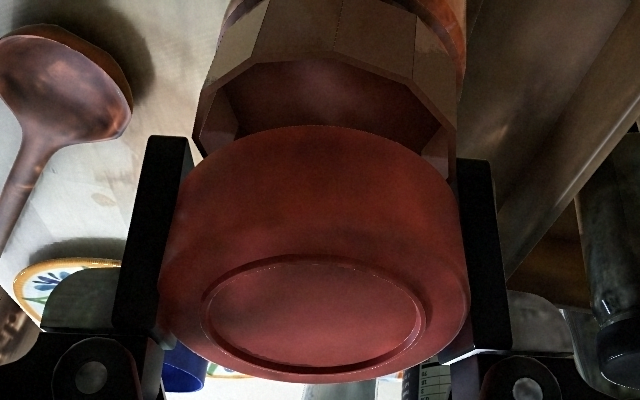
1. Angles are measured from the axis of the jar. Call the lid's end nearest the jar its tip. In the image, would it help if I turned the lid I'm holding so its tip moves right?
Yes

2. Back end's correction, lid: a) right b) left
b

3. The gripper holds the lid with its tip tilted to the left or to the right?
The tip is tilted to the left.

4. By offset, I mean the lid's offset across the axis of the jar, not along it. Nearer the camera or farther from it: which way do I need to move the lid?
Nearer the camera.

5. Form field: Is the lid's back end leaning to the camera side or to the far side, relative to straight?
The back end leans 7.9° to the camera side.
